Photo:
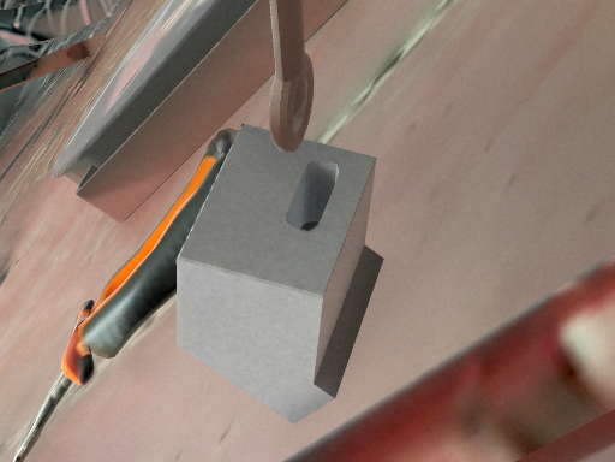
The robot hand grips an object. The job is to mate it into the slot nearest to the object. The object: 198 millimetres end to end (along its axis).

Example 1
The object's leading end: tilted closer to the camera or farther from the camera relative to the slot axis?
closer

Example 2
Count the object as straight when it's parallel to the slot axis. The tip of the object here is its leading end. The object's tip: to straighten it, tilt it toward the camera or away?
Away, by 3°.

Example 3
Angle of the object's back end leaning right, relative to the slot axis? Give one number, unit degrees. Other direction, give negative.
-6

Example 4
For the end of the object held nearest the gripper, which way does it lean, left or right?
left

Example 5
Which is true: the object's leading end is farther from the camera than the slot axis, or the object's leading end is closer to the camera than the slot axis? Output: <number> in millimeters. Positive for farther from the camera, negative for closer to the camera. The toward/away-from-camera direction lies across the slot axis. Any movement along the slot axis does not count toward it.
3.3

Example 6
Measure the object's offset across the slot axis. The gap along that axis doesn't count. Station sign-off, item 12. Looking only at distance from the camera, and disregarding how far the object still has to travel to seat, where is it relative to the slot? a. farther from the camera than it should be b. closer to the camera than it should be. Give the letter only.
a

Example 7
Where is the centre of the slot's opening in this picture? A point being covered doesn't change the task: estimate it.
(312, 193)

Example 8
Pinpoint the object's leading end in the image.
(294, 143)

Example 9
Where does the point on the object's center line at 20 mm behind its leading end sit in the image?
(290, 88)

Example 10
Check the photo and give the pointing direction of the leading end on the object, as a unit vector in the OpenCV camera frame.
[0.04, 0.72, 0.70]

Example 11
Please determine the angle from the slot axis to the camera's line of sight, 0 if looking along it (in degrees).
44

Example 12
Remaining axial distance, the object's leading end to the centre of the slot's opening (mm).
16.4 mm

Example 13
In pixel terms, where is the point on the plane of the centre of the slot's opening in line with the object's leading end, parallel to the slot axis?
(291, 183)
